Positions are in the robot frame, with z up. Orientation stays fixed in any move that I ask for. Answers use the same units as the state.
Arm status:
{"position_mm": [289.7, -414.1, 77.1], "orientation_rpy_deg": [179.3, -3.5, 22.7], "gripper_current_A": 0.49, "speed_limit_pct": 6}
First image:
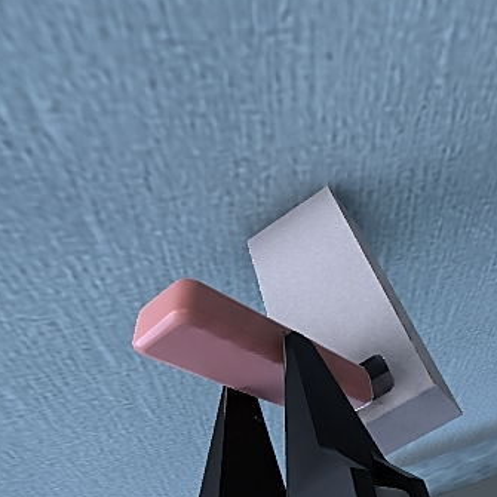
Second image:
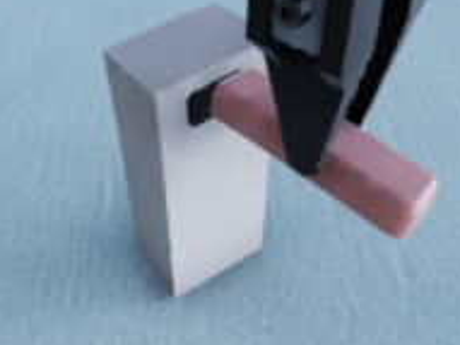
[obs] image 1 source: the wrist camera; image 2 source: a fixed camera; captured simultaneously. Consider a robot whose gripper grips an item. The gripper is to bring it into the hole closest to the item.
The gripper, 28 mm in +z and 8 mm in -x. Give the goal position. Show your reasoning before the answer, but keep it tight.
Now at [289.7, -414.1, 77.1]
Move by [-8.0, 0.0, 28.0]
x: 289.7 - 8.0 = 281.7
y: -414.1 + 0.0 = -414.1
z: 77.1 + 28.0 = 105.1
=> [281.7, -414.1, 105.1]
